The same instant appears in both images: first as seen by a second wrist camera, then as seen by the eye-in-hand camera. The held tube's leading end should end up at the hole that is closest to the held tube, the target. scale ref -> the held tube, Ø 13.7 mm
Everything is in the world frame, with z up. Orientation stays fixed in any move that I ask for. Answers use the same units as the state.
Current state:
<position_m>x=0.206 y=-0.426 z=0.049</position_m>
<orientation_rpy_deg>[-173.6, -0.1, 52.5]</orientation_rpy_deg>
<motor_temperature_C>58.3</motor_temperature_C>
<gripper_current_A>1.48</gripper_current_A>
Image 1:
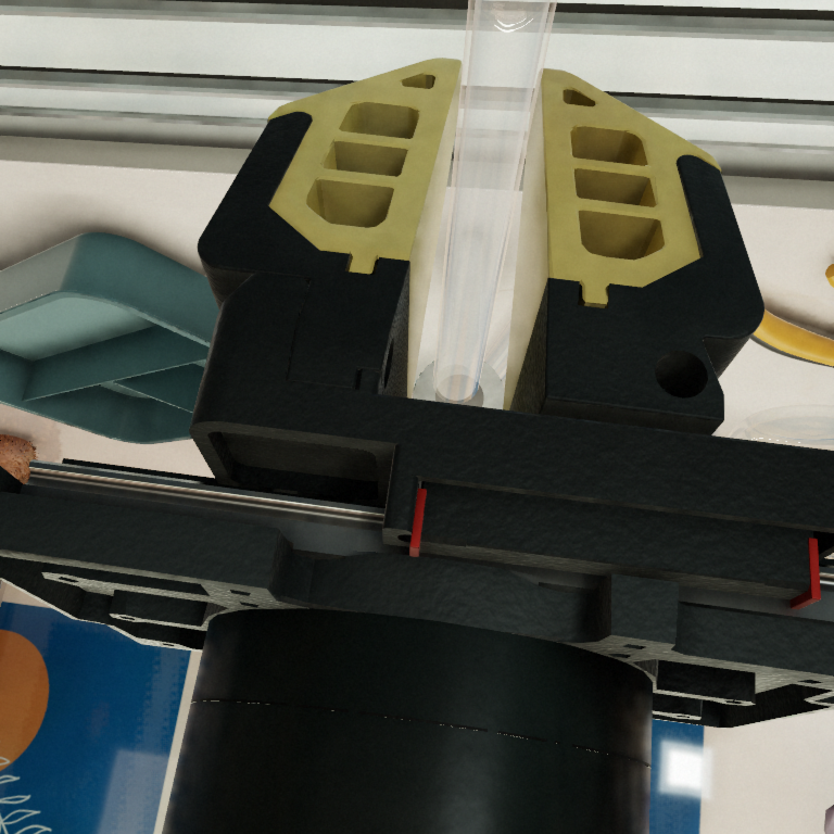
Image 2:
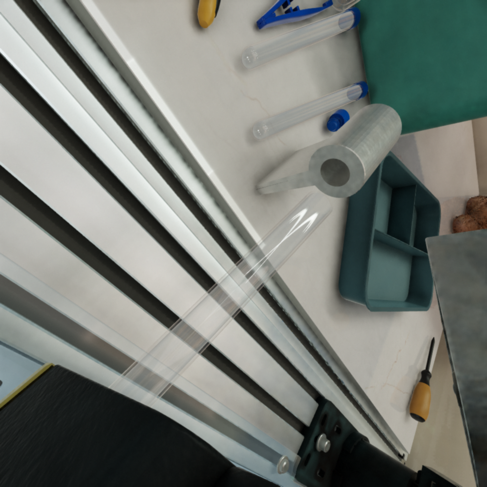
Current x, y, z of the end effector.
x=0.206 y=-0.426 z=0.049

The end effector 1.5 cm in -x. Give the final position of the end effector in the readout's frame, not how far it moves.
x=0.191 y=-0.426 z=0.049
